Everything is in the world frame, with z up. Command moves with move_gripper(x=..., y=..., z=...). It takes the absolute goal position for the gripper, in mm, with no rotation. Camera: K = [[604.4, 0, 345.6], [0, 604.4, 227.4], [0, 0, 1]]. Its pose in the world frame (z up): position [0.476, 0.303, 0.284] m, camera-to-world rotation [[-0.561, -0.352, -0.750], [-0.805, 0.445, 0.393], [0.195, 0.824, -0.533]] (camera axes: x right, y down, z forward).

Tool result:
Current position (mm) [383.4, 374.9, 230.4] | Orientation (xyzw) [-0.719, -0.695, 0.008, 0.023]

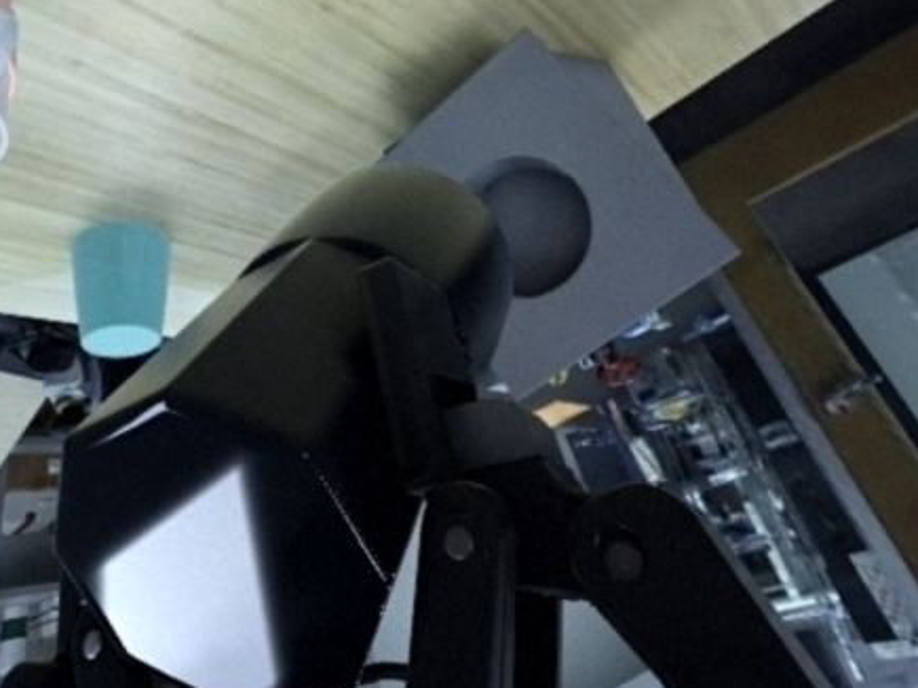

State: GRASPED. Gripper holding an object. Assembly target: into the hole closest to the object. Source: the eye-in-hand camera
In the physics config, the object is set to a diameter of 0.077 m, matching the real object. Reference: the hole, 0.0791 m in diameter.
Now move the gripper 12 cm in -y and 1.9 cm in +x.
move_gripper(x=402.4, y=254.9, z=230.4)
